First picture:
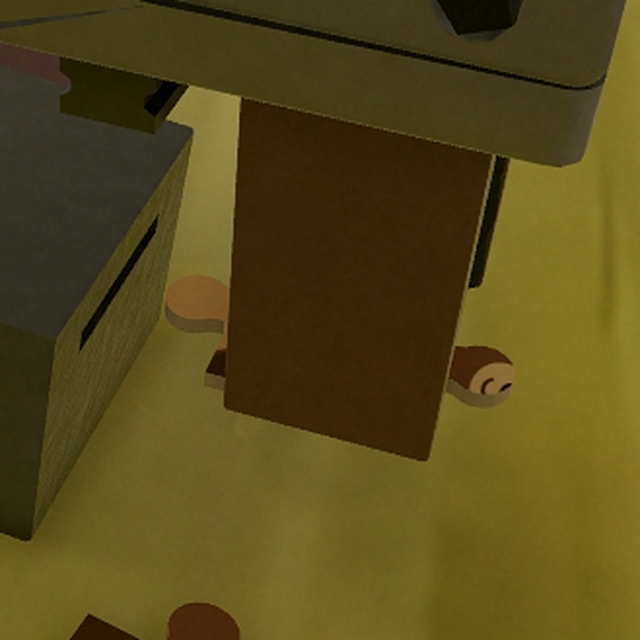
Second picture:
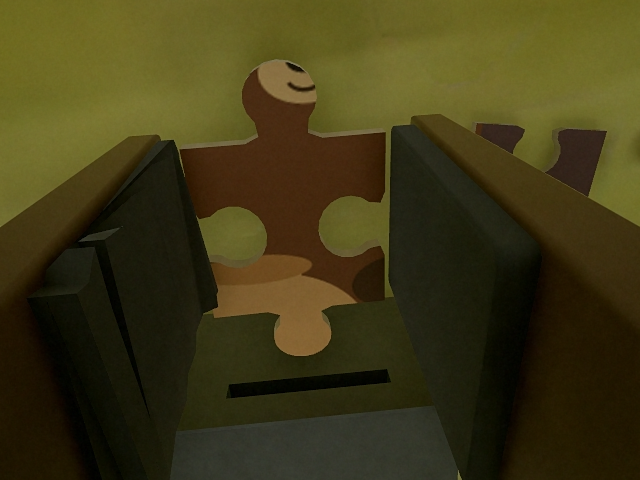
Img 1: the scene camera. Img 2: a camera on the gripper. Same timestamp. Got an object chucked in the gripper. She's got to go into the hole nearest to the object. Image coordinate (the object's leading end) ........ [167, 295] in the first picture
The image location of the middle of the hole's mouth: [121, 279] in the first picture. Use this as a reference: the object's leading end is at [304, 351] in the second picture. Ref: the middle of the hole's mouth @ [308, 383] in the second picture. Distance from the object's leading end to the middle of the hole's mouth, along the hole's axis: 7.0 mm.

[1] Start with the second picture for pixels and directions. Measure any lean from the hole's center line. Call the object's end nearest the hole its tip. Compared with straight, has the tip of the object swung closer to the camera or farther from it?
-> farther
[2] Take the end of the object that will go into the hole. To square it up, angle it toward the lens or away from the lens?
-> Toward the lens
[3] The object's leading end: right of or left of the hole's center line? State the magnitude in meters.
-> 0.000 m
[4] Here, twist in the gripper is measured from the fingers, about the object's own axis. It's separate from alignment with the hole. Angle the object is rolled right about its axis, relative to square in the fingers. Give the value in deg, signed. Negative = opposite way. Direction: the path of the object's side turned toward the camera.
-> 1
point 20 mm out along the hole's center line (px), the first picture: [253, 324]
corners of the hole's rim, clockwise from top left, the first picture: [159, 211], [155, 232], [78, 354], [81, 332]
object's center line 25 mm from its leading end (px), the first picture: [336, 339]
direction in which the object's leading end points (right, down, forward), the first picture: [-0.96, -0.24, 0.16]
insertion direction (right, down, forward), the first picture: [-0.94, -0.32, 0.09]
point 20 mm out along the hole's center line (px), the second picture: [299, 289]
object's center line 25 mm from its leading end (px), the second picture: [292, 229]
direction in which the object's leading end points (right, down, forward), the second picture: [0.06, 0.88, 0.46]
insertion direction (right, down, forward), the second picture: [0.07, 0.93, 0.37]
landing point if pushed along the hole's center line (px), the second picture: [307, 382]
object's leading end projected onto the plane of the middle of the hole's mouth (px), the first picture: [121, 280]
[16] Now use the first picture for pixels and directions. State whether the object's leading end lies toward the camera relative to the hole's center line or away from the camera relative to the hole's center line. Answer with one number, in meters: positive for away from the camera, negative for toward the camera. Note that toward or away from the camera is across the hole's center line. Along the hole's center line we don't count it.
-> 0.000
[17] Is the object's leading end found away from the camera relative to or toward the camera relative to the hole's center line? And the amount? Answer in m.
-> 0.000 m
